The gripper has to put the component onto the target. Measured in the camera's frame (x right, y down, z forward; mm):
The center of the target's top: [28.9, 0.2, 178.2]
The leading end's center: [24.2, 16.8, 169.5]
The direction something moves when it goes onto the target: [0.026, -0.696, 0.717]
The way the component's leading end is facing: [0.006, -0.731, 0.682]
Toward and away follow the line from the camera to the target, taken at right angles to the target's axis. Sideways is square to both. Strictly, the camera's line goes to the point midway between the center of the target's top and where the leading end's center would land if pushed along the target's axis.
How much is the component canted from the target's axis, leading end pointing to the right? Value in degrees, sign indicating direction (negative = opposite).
-1
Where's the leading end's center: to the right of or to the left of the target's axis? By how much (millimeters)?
left, 5.2 mm
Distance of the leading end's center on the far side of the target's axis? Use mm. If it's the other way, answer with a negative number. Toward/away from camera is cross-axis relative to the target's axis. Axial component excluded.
5.0
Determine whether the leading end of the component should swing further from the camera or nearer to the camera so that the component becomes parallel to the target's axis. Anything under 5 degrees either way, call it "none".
none
